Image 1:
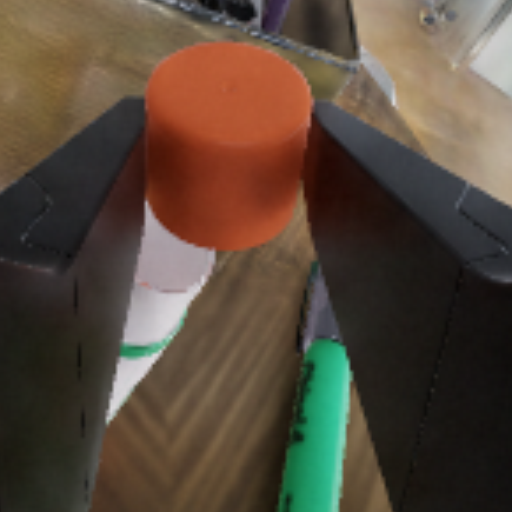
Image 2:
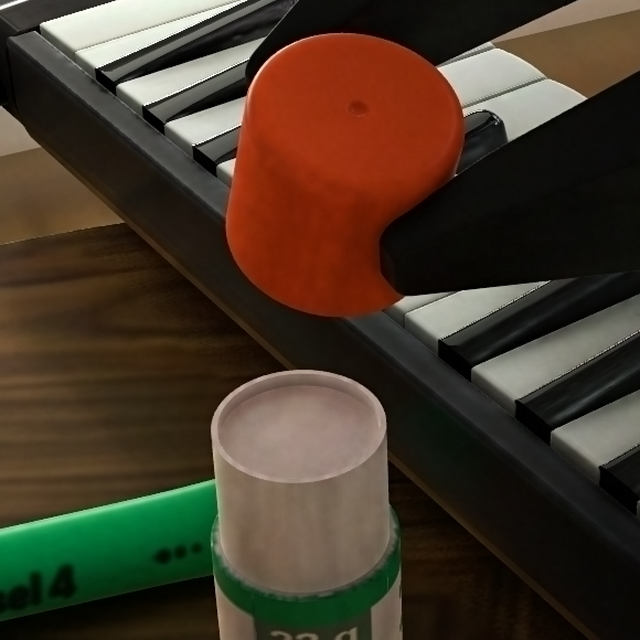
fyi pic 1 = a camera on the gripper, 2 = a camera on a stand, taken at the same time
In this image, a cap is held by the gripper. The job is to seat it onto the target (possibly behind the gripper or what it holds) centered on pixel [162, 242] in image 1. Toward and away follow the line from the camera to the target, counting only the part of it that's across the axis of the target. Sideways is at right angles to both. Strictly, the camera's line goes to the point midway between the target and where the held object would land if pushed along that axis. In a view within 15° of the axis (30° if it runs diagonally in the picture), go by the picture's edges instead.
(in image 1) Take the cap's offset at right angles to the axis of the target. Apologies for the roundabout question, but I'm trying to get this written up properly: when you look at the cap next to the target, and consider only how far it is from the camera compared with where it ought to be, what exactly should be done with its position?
Move it farther from the camera
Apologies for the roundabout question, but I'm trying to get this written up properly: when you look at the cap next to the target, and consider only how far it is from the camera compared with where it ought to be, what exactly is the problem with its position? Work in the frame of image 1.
It's too close to the camera
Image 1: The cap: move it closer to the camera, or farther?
Farther
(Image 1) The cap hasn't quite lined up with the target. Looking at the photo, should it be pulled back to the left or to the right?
It should be pulled back to the left.
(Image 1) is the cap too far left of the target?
no
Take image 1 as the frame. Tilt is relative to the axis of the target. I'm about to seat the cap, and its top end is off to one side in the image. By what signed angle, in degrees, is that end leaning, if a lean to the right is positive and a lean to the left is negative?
-19°
